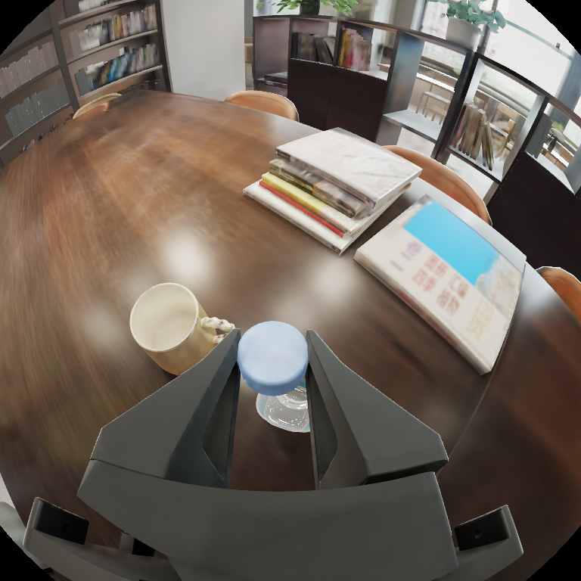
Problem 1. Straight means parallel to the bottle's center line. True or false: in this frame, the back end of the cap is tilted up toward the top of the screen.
True

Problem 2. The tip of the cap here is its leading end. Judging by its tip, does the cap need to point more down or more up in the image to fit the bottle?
up

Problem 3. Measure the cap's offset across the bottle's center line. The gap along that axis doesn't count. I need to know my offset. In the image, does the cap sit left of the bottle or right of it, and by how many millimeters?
Left of it, 15.7 mm

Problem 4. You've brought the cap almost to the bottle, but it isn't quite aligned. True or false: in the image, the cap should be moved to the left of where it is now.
False

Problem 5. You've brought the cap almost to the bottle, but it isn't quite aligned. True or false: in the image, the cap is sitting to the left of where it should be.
True
